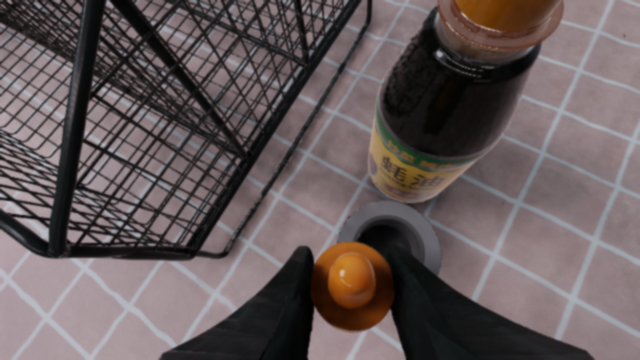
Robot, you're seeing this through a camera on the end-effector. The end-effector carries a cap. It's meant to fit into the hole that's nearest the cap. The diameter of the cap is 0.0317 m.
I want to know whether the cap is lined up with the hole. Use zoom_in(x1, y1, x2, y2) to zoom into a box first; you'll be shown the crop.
zoom_in(180, 100, 440, 360)
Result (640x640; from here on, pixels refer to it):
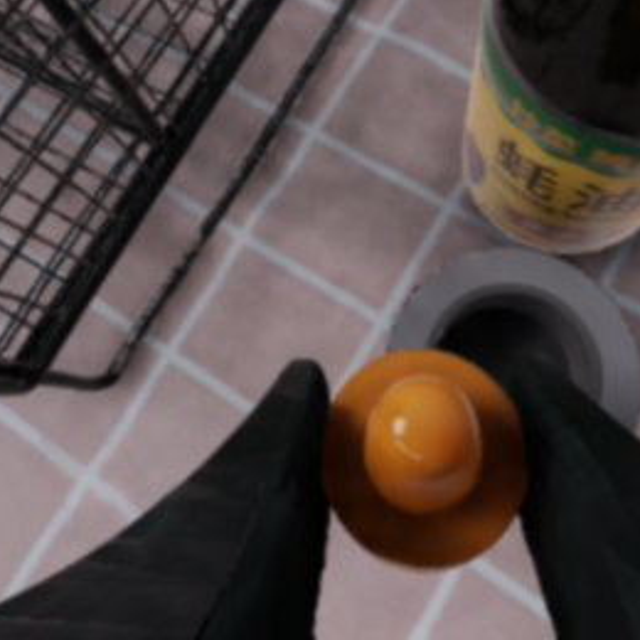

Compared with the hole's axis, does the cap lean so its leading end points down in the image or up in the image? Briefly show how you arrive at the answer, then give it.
Leading end at [421, 464]
30 mm back along its center line: [422, 441]
If it were straight, that would be at [421, 482]
The difference has a component of 40.8 px up in the image
At about 8.41 px/mm, that's 40.8 / 8.41 = 4.9 mm
Its rear end leans asin(4.9 / 30) = 9° that way, so its leading end points down in the image
=> down

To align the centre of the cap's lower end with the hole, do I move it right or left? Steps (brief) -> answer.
Leading end at [421, 464], hole at [512, 370]
Gap along the axis ≈ 25.4 mm
Pushed straight in, it lands at [421, 455]
Its miss has a component of 95.1 px left
Scale that way ≈ 4.97 px/mm
Offset = 95.1 / 4.97 = 19.1 mm
=> right

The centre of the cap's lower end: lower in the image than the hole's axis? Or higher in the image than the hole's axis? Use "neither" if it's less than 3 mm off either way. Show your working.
Leading end at [421, 464], hole at [512, 370]
Gap along the axis ≈ 25.4 mm
Pushed straight in, it lands at [421, 455]
Its miss has a component of 84.9 px down in the image
Scale that way ≈ 5.14 px/mm
Offset = 84.9 / 5.14 = 16.5 mm
=> lower

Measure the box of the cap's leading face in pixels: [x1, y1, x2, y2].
[327, 369, 518, 572]

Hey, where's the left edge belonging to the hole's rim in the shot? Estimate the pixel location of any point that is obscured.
[432, 370]

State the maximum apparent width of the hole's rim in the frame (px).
166

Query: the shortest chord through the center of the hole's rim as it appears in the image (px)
155

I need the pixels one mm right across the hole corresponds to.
4.9

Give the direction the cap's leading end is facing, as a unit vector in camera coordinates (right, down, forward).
[0.09, 0.44, 0.89]
